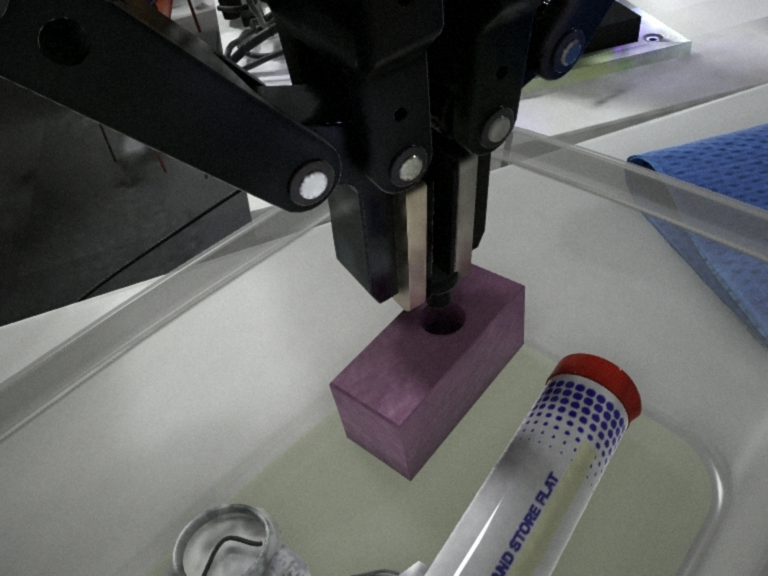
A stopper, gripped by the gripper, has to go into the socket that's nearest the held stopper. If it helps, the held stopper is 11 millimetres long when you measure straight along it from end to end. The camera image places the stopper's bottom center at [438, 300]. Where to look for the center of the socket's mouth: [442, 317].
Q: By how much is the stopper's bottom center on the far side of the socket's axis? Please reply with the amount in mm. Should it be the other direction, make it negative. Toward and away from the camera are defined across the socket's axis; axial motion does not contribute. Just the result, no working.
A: 4
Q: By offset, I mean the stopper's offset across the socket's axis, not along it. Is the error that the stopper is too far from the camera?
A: Yes
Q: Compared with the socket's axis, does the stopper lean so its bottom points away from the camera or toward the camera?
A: away
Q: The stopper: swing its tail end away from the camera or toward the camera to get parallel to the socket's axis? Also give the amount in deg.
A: away, 3°
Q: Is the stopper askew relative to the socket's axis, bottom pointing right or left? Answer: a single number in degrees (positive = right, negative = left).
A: 1
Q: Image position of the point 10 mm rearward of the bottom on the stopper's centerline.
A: [434, 272]
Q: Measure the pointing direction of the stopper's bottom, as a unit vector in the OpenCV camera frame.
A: [0.16, 0.67, 0.73]
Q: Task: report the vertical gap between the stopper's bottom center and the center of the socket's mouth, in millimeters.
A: 2 mm
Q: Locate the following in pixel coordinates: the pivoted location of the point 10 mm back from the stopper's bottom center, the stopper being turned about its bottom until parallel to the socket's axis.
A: [435, 270]
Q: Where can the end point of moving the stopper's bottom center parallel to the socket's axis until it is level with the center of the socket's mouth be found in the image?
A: [439, 306]
